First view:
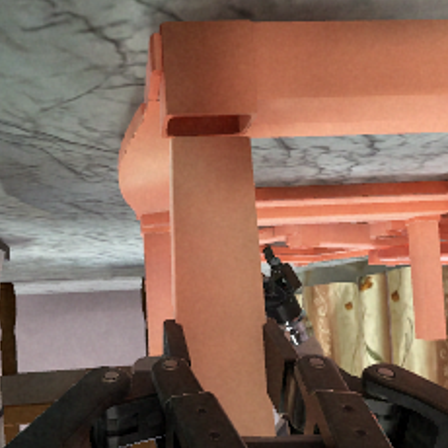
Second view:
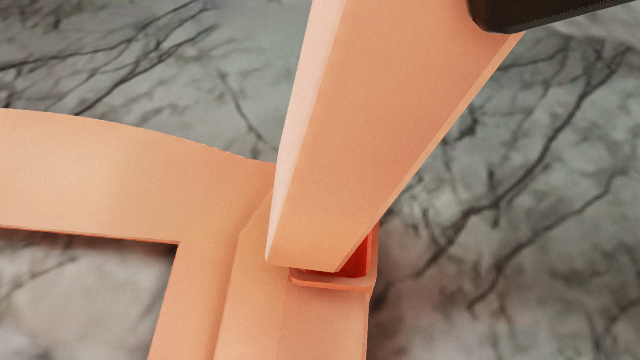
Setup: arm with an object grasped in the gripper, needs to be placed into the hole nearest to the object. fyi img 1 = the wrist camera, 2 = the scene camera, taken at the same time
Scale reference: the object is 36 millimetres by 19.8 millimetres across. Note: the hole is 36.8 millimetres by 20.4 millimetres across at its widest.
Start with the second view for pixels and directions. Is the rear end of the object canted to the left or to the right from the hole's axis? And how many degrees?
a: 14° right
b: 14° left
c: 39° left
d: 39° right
a

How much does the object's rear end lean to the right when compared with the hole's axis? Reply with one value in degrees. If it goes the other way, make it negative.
14

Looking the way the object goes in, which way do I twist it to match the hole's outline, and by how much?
Clockwise, 3°

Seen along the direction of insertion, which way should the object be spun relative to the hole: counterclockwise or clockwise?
It should be spun clockwise.

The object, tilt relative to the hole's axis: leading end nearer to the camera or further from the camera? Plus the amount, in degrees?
nearer, 1°

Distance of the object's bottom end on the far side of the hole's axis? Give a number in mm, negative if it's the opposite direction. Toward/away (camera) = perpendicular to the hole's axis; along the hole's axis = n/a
-0.2

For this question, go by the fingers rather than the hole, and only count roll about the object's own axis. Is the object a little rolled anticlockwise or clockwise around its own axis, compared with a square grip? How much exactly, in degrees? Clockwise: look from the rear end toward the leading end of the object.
anticlockwise, 1°
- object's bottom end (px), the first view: (207, 150)
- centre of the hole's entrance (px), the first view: (207, 125)
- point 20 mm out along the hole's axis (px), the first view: (209, 169)
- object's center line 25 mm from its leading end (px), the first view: (210, 198)
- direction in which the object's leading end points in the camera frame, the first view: [-0.01, -0.97, 0.26]
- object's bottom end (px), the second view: (307, 205)
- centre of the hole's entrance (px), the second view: (338, 214)
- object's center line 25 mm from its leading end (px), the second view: (327, 157)
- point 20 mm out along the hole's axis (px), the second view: (338, 182)
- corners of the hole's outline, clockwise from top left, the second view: (310, 157), (376, 162), (369, 280), (295, 273)
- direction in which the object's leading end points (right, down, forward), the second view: [-0.20, 0.49, 0.85]
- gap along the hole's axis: 7.9 mm
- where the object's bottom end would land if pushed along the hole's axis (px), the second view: (309, 217)
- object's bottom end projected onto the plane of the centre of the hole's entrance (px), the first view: (207, 133)
